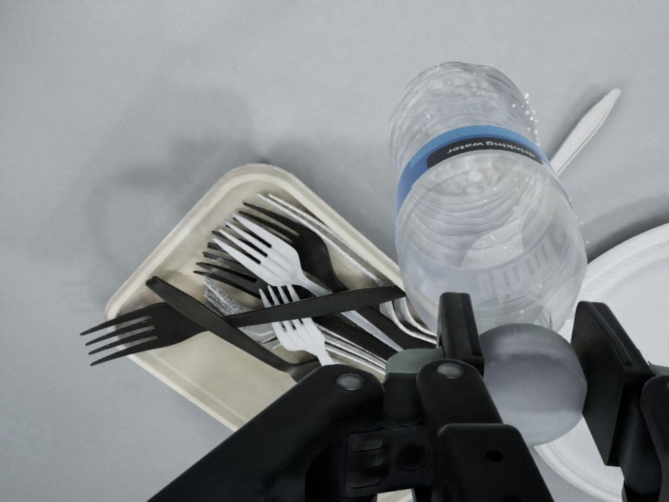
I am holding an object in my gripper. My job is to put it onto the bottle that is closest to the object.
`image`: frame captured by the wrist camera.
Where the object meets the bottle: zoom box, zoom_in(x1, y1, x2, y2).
zoom_in(440, 240, 650, 450)
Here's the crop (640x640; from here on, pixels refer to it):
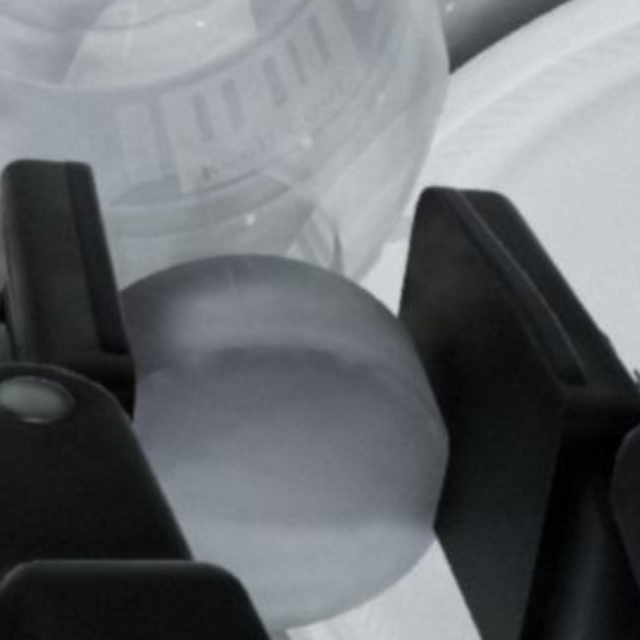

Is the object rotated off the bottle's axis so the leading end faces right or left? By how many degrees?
0.2 degrees right

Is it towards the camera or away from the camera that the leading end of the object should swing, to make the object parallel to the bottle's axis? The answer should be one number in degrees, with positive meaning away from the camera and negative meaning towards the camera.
0.4

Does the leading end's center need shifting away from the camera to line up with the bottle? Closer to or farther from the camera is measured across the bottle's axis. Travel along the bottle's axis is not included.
Yes

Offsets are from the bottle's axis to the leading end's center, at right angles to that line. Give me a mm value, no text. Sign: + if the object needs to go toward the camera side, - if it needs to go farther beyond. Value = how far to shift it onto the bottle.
-5.2
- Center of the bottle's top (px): [218, 339]
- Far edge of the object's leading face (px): [264, 529]
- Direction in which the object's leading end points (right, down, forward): [0.08, -0.49, 0.87]
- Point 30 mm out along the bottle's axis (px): [278, 585]
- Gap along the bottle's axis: 14.0 mm
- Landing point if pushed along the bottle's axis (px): [207, 293]
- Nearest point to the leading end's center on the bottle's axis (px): [243, 444]
